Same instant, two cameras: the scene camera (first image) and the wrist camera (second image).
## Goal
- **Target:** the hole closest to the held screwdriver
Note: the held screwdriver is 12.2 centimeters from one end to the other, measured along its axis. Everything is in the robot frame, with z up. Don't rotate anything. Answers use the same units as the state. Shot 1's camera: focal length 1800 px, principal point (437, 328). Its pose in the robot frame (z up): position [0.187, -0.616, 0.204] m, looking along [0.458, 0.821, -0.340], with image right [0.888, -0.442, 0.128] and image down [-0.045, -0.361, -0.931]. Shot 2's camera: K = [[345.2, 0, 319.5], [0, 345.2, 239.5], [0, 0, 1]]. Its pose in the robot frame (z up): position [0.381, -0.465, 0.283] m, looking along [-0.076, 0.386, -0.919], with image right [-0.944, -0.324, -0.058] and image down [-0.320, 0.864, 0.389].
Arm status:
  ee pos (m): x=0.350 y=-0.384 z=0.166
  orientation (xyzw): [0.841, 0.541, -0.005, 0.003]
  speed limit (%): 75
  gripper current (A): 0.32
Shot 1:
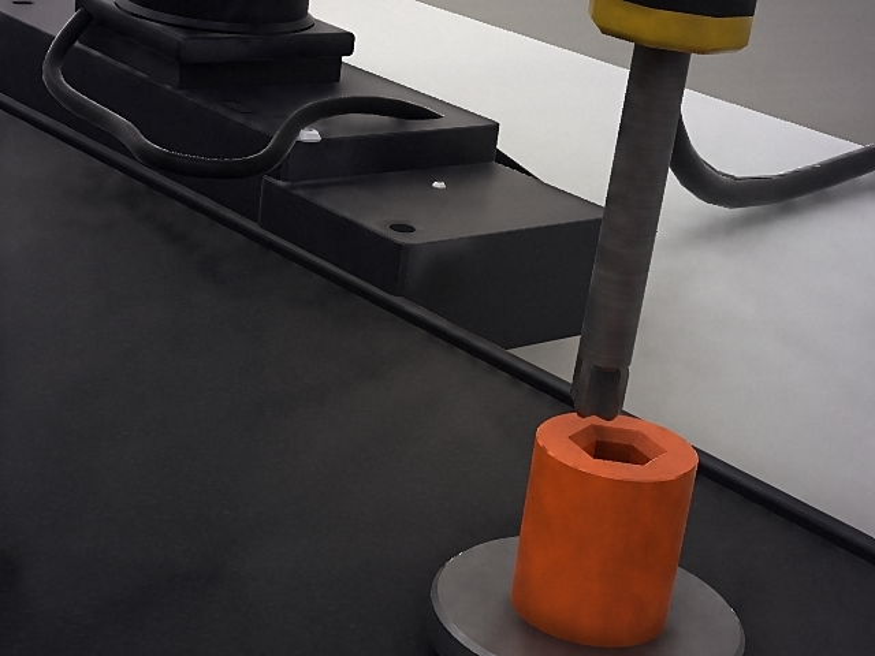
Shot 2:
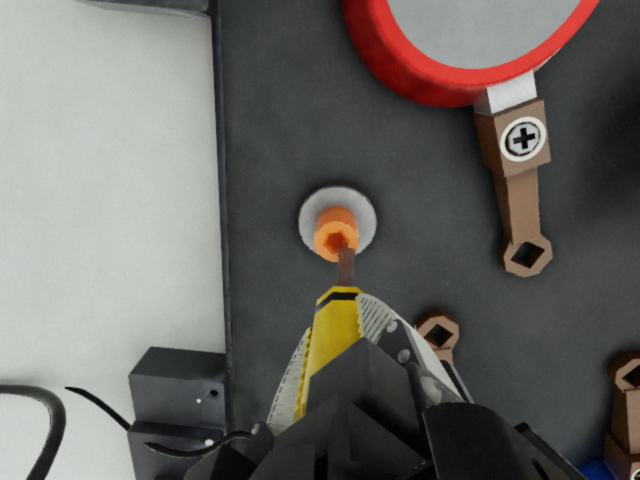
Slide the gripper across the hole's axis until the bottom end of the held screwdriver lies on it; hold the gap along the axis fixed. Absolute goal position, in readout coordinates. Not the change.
x=0.356 y=-0.383 z=0.166
